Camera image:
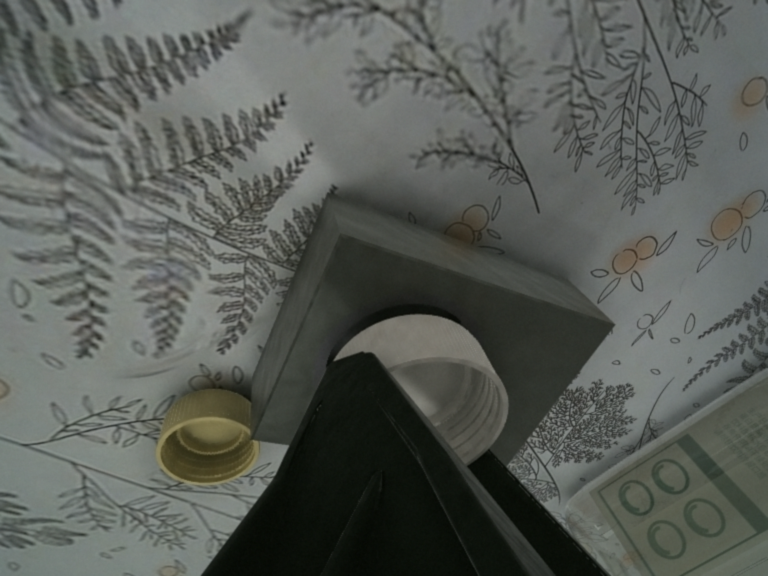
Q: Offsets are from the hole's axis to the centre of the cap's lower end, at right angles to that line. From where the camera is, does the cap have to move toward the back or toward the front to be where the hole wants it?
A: back

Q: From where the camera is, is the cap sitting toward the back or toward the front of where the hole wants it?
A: front

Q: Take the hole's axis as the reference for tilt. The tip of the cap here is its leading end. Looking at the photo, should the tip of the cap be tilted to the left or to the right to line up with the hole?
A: To the left.

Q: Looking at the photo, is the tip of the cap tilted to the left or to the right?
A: To the right.

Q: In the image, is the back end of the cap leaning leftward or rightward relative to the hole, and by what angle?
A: Leftward, 2°
